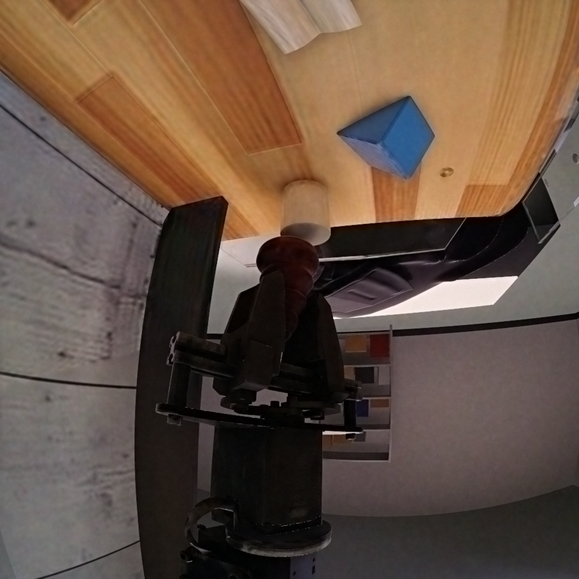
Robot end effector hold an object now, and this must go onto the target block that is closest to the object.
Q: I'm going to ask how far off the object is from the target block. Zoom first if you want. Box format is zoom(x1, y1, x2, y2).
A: zoom(220, 170, 380, 330)
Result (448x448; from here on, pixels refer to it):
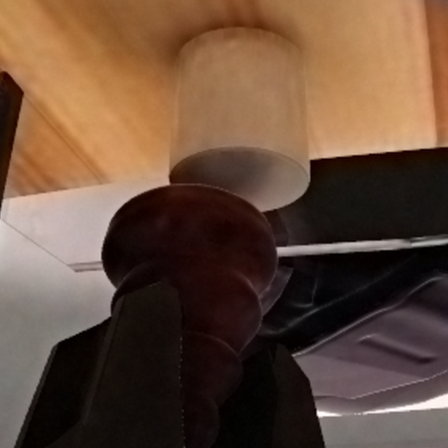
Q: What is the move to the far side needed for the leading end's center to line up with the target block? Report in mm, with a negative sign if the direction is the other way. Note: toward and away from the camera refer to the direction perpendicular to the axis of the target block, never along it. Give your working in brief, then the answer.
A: Leading end at [191, 228], target block at [239, 184]
Gap along the axis ≈ 10.4 mm
Pushed straight on, it lands at [192, 181]
Its miss has a component of 1.4 px to the near side
Scale that way ≈ 2.33 px/mm
Offset = 1.4 / 2.33 = 0.6 mm
Answer: 0.6
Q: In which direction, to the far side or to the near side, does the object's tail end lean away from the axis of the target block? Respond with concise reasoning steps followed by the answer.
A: If it were straight, the object would be seen about 65° from end-on
It's seen about 52° from end-on
Its tail end leans 65 - 52 = 13° to the near side, so its leading end points to the far side
Answer: near side
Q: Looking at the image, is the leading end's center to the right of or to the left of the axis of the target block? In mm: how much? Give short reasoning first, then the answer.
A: Leading end at [191, 228], target block at [239, 184]
Gap along the axis ≈ 10.4 mm
Pushed straight on, it lands at [192, 181]
Its miss has a component of 46.4 px left
Scale that way ≈ 4.99 px/mm
Offset = 46.4 / 4.99 = 9.3 mm
Answer: left, 9.3 mm
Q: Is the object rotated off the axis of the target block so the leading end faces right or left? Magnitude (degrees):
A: right, 1°
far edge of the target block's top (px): [236, 215]
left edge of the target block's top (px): [167, 182]
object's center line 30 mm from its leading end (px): [183, 363]
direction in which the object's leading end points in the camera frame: [0.04, -0.86, 0.51]
